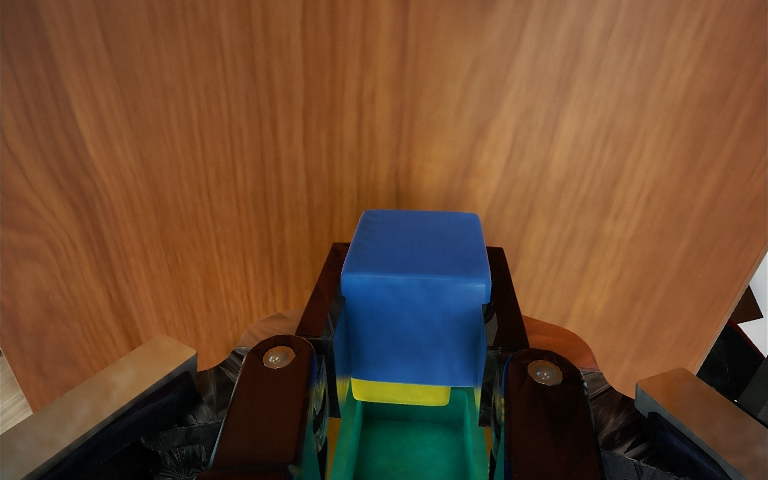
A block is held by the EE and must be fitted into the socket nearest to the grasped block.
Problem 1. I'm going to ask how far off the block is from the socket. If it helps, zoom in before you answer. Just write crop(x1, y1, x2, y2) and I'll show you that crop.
crop(250, 130, 600, 480)
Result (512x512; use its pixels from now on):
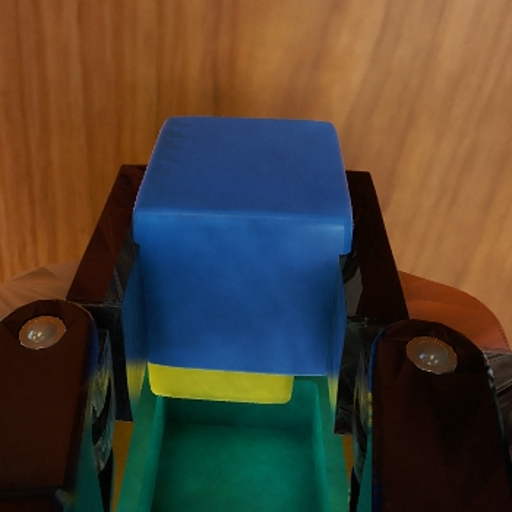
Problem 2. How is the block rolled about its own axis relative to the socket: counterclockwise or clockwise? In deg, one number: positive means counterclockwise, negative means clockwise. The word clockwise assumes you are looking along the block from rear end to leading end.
-1
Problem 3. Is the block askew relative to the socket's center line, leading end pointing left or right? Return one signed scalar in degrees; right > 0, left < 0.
0
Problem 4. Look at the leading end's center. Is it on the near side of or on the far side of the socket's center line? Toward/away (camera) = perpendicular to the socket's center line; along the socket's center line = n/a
Far side
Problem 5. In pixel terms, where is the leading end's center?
(240, 307)
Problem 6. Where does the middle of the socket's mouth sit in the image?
(235, 446)
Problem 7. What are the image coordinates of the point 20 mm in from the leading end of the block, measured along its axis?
(242, 214)
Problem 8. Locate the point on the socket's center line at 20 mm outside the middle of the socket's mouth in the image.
(237, 375)
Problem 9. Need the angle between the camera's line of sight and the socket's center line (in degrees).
37
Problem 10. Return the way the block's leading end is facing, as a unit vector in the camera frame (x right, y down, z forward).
[0.02, 0.87, 0.50]
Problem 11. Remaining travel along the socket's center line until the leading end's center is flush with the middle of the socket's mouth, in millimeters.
33.6 mm
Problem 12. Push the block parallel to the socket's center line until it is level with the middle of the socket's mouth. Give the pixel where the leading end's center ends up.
(237, 433)
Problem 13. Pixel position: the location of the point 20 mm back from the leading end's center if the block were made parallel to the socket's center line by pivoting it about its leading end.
(242, 212)
